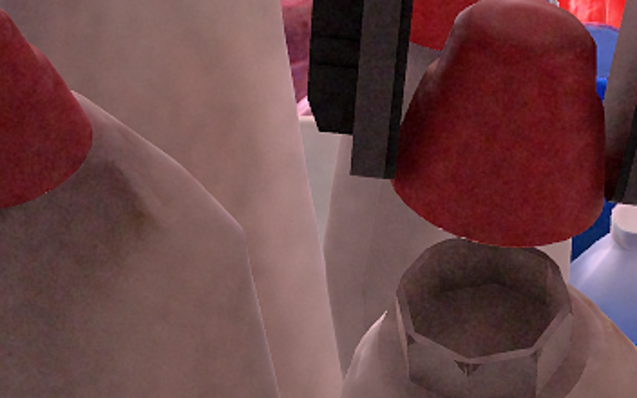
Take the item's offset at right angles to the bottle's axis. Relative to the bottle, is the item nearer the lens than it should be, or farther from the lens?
Farther
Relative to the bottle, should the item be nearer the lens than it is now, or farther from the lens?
Nearer
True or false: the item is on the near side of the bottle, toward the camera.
False
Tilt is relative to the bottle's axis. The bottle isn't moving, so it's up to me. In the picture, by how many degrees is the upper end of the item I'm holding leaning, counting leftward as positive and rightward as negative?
-9.7°
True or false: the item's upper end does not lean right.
false
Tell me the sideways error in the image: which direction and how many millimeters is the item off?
Right, 2.2 mm
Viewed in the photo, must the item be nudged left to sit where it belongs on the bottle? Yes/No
Yes
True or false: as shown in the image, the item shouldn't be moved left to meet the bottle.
False
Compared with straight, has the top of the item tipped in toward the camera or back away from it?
It has tipped 7.9 degrees back away from the camera.
